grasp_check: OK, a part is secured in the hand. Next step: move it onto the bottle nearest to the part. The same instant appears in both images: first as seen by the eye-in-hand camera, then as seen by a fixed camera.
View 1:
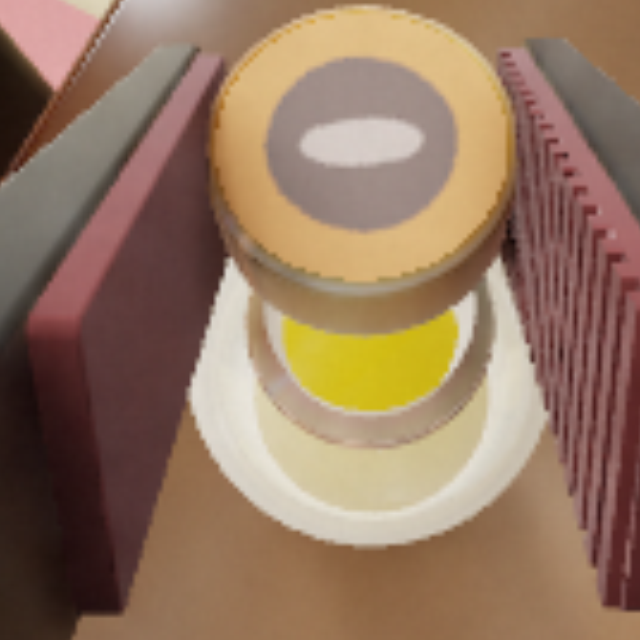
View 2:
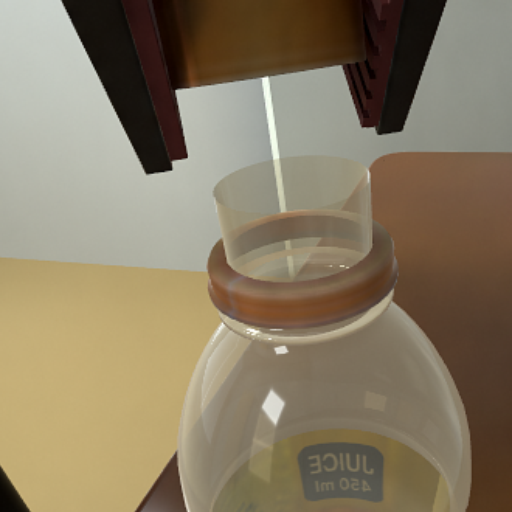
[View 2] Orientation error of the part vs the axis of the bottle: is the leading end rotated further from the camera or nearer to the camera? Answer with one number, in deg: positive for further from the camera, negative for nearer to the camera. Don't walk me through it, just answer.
-9
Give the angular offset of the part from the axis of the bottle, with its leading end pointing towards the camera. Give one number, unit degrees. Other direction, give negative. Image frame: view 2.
+9
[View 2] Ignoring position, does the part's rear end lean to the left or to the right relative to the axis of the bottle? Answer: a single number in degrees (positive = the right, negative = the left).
-1
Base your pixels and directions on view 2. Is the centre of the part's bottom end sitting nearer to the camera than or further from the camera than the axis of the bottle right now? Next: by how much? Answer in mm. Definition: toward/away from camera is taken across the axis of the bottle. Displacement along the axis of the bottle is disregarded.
9.9 mm further
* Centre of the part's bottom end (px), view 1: (363, 197)
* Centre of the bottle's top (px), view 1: (370, 318)
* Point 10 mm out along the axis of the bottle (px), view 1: (370, 307)
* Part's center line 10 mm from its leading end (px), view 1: (362, 158)
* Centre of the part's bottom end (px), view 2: (266, 75)
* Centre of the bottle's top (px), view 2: (299, 245)
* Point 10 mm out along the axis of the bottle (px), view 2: (292, 189)
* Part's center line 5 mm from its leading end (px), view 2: (261, 39)
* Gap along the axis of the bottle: 25.6 mm
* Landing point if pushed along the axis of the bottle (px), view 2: (286, 223)
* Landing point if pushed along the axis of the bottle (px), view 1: (364, 245)
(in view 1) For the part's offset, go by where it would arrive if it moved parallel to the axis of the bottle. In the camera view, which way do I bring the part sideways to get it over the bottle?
To the right
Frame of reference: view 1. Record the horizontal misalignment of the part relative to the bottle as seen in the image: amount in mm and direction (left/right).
0.7 mm left
